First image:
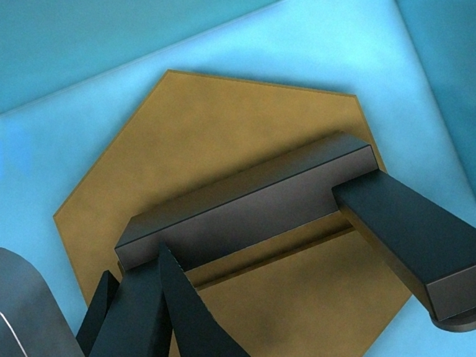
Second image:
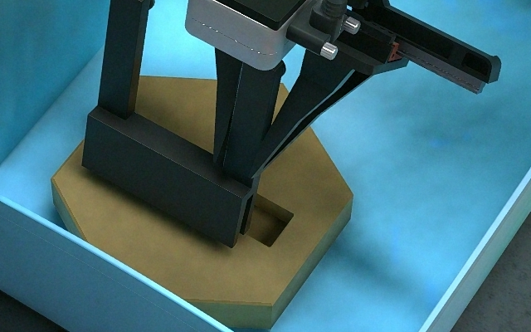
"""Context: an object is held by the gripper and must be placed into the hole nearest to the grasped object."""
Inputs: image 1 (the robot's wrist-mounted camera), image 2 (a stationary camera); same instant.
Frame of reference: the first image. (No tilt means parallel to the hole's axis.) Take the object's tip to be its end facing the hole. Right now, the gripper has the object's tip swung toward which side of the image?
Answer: Left

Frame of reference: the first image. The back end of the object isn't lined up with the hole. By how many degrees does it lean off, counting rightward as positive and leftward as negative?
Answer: +5°

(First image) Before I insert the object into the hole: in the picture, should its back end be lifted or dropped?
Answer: Lifted

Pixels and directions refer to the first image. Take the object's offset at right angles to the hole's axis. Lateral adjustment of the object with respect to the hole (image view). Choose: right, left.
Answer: Left

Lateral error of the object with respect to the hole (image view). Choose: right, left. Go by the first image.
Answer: Right

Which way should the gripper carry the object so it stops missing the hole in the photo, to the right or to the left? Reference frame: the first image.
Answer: It should carry it to the left.

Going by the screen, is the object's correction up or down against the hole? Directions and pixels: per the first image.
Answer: The correction is down on the screen.
